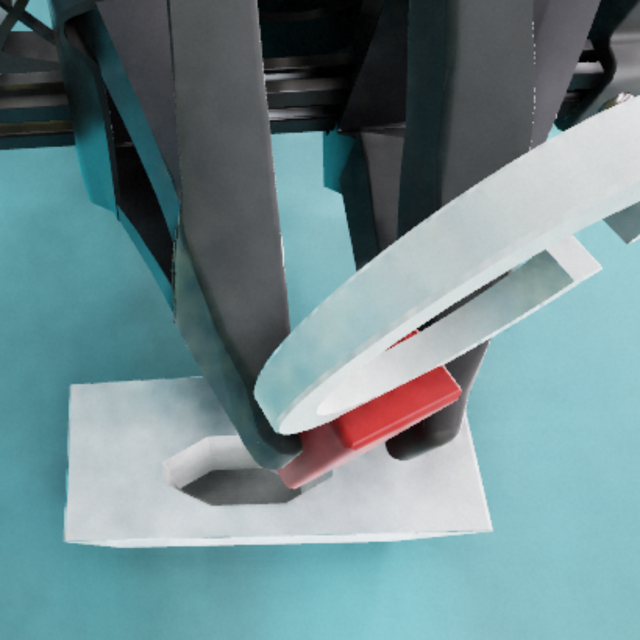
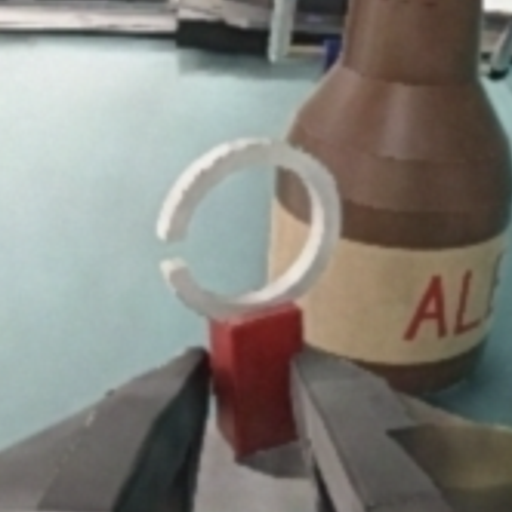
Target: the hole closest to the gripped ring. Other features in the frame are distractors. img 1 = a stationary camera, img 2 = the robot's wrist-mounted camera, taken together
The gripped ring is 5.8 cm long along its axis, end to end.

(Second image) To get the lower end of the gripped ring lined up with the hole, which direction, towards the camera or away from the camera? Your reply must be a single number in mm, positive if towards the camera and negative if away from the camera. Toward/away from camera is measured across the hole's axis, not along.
-3.4
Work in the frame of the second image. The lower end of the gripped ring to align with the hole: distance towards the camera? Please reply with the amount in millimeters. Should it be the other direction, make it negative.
-3.4
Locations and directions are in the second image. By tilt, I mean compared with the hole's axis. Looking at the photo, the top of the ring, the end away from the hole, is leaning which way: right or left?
left
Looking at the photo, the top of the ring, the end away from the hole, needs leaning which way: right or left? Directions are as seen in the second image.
right
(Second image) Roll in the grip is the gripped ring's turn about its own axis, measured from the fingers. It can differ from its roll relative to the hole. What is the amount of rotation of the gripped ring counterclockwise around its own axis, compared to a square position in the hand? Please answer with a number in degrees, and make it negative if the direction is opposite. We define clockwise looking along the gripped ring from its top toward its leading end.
+23.6
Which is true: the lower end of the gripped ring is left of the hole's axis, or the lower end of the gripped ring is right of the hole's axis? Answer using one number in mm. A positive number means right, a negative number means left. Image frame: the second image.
-9.4
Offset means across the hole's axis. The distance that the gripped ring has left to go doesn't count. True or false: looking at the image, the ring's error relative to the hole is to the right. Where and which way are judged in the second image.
False
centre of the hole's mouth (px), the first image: (245, 469)
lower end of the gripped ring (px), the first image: (308, 441)
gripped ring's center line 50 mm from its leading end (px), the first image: (527, 241)
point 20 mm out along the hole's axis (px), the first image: (251, 442)
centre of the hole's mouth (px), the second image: (308, 459)
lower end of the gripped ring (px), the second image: (260, 435)
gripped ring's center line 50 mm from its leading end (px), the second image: (250, 187)
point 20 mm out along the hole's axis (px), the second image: (317, 375)
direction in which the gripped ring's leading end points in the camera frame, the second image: [0.02, 0.90, 0.44]
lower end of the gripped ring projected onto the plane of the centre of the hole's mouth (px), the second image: (258, 466)
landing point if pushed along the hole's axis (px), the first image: (300, 451)
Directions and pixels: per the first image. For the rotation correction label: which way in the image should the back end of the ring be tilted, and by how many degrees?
Left, 5.2°
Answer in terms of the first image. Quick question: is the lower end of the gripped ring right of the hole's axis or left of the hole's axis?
right
